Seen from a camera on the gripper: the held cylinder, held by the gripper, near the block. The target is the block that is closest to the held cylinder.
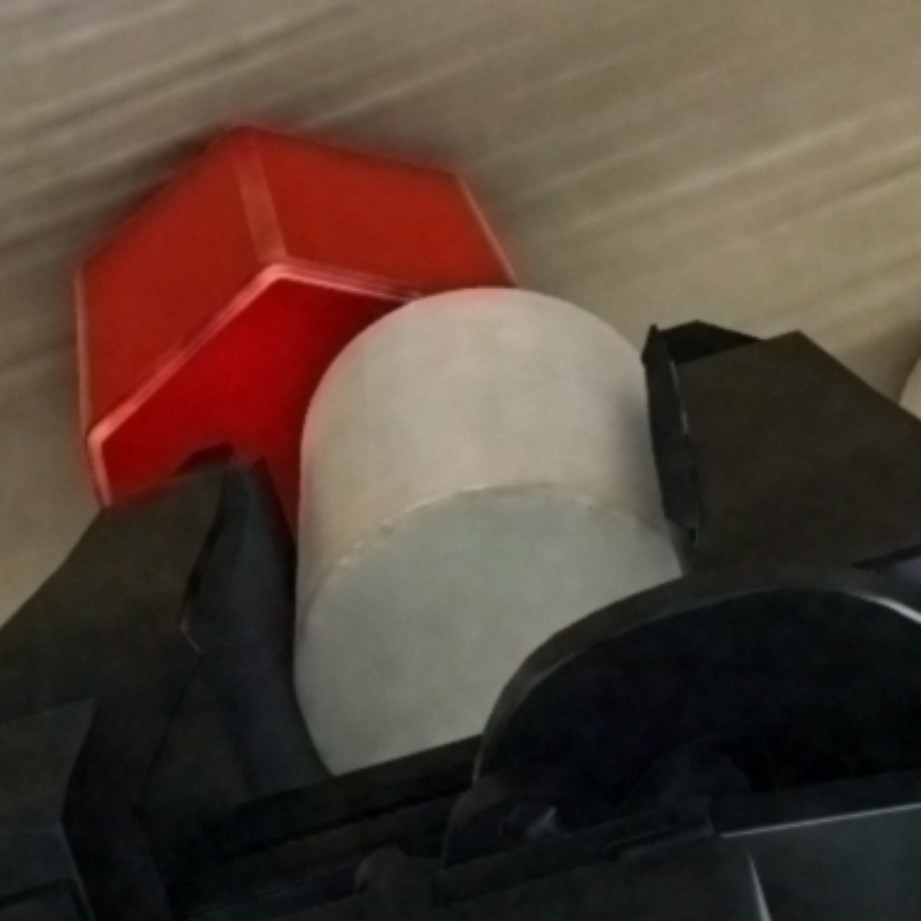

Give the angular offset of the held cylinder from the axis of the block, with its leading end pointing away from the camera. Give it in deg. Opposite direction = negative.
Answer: -5
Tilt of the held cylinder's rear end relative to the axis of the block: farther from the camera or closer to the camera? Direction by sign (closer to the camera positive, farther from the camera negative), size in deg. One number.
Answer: -5
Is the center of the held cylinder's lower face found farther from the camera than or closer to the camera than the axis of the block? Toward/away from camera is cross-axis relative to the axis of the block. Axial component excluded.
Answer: closer
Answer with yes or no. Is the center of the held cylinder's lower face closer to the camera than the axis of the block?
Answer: yes
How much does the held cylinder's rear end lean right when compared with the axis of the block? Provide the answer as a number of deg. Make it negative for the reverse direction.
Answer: -9
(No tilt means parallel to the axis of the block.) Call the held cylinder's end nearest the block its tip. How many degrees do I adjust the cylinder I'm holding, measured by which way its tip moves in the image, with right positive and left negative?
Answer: -9°
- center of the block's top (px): [339, 496]
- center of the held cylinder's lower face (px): [487, 448]
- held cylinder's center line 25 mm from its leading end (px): [504, 639]
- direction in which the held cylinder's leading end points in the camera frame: [-0.07, -0.33, 0.94]
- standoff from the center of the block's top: 5.2 mm
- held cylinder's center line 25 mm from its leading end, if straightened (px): [548, 599]
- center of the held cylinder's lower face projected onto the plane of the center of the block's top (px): [476, 422]
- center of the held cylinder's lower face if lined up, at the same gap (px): [347, 525]
